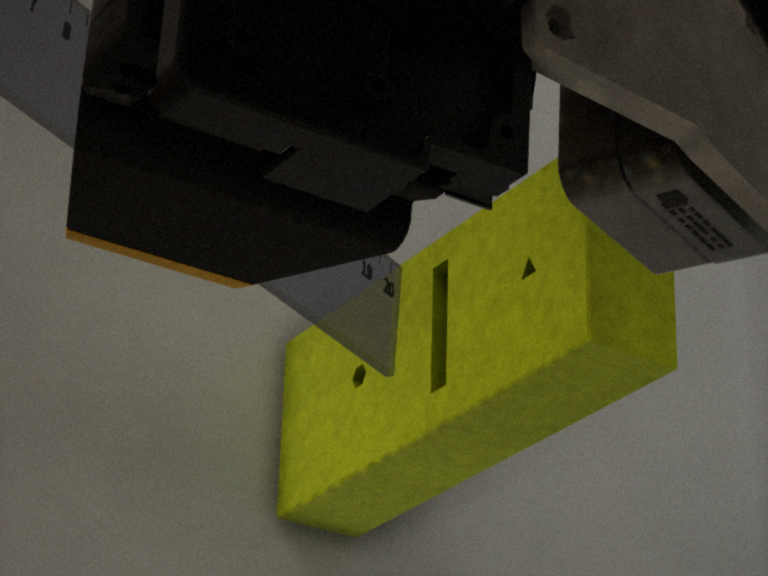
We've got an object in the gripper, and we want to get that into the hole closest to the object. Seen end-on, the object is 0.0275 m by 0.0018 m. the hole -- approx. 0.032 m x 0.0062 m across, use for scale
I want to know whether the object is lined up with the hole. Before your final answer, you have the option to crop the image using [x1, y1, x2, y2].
[310, 150, 600, 440]
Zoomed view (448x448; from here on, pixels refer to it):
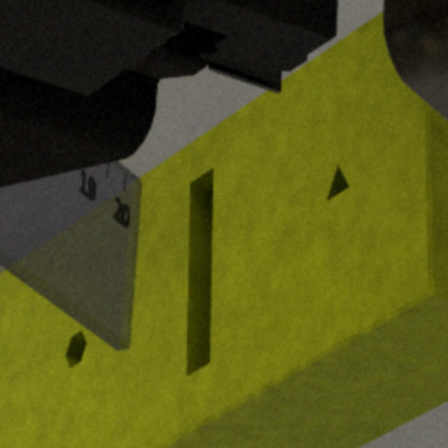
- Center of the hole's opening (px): (199, 271)
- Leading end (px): (131, 265)
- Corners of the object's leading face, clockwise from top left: (132, 182), (142, 180), (129, 351), (119, 352)
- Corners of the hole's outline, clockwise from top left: (190, 183), (213, 167), (210, 362), (186, 376)
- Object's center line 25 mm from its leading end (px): (44, 198)
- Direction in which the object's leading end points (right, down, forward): [0.49, 0.39, 0.78]
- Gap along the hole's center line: 9.2 mm
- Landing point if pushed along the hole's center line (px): (182, 281)
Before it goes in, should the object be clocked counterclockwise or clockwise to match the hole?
counterclockwise
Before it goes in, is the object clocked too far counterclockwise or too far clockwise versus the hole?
clockwise
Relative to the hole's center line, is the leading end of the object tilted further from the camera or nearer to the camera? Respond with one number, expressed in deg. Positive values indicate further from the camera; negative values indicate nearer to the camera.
25
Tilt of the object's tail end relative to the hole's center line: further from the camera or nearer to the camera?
Nearer
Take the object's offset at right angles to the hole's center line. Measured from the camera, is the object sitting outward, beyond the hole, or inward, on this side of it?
Outward
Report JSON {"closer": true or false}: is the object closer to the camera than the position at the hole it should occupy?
{"closer": false}
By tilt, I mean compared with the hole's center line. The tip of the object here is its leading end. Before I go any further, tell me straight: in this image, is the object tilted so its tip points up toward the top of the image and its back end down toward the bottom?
No
